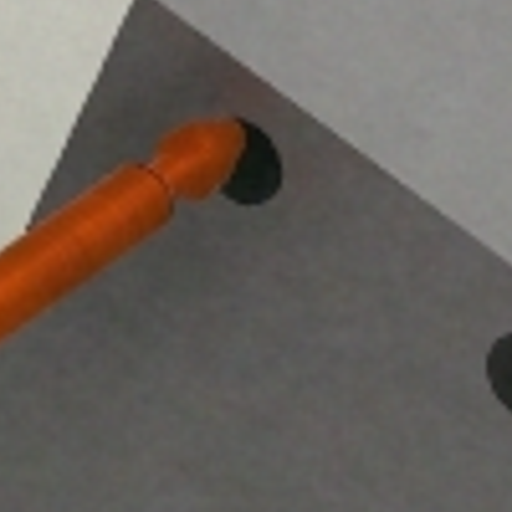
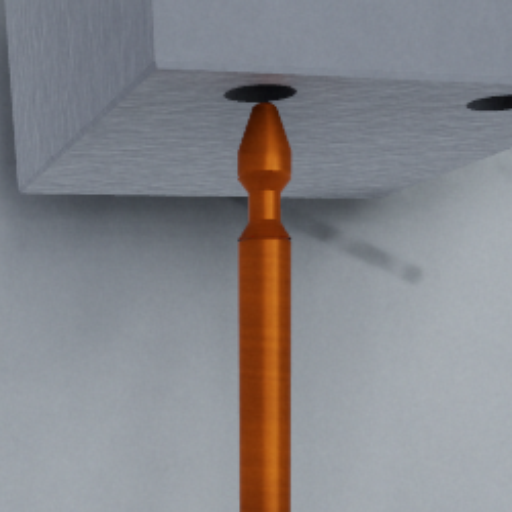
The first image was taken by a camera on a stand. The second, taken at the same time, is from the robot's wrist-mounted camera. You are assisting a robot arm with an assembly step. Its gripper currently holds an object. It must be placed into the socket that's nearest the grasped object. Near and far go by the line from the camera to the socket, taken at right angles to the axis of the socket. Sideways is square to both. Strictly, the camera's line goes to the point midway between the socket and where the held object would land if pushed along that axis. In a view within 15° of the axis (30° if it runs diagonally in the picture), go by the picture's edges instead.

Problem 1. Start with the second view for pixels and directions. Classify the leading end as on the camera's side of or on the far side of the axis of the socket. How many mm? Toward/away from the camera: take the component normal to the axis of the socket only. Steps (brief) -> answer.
The second view: leading end at [264, 104], socket at [260, 93]
The first view: leading end at [234, 132], socket at [240, 160]
Let g be the gap along the axis, d the offset away from the second view's camera, and s the offset to the right in the second view
s ≈ 0.4 mm
In the second view it looks 0.9 mm out along the axis: 0.98 g + 0.21 d = 0.9
In the first view it looks -1.8 mm across the axis (down is positive): 0.66 d + 0.75 s = -1.8
Solving: g = 1.6 mm, d = -3.2 mm
So: 3.2 mm to the camera's side

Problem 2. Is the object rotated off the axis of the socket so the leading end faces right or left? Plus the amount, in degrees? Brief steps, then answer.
Leading end at [264, 104]
30 mm back along its center line: [264, 444]
If it were straight, that would be at [273, 444]
The difference has a component of 8.2 px left
At about 10.35 px/mm, that's 8.2 / 10.35 = 0.8 mm
Its rear end leans asin(0.8 / 30) = 2° that way, so its leading end points right
So: 2 deg right

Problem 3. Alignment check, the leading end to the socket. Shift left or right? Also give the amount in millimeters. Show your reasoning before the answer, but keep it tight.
Leading end at [264, 104], socket at [260, 93]
Gap along the axis ≈ 1.6 mm
Pushed straight in, it lands at [264, 85]
Its miss has a component of 4.0 px right
Scale that way ≈ 10.92 px/mm
Offset = 4.0 / 10.92 = 0.4 mm
So: 0.4 mm left
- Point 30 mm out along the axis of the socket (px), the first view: [2, 347]
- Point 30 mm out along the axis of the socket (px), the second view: [268, 427]
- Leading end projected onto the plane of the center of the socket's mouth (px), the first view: [246, 123]
